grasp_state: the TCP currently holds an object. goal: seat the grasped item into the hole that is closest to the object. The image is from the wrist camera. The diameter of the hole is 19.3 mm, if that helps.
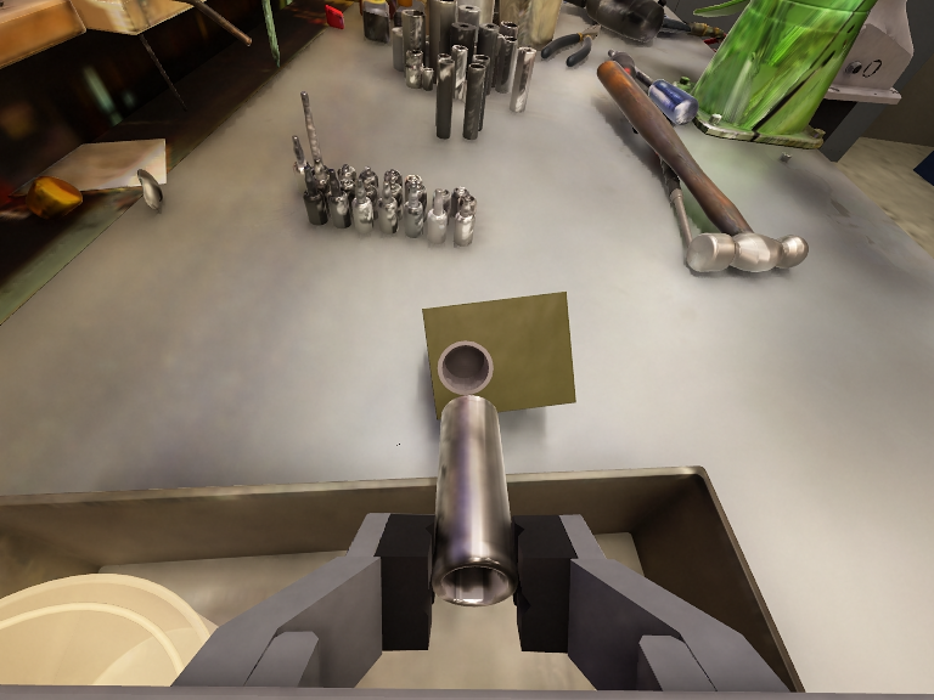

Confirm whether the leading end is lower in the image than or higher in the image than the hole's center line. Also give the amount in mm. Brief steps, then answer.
Leading end at (469, 415), hole at (465, 368)
Gap along the axis ≈ 41.4 mm
Pushed straight in, it lands at (466, 386)
Its miss has a component of 18.7 px down in the image
Scale that way ≈ 2.37 px/mm
Offset = 18.7 / 2.37 = 7.9 mm
Answer: lower, 7.9 mm
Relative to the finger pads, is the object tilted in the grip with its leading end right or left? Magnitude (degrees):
left, 1°
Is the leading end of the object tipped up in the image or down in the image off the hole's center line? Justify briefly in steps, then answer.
Leading end at (469, 415)
30 mm back along its center line: (471, 500)
If it were straight, that would be at (473, 453)
The difference has a component of 51.5 px down in the image
At about 4.07 px/mm, that's 51.5 / 4.07 = 12.7 mm
Its tail end leans asin(12.7 / 30) = 25° that way, so its leading end points up in the image
Answer: up
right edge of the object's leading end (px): (497, 415)
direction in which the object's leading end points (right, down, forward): [-0.01, -0.53, 0.85]
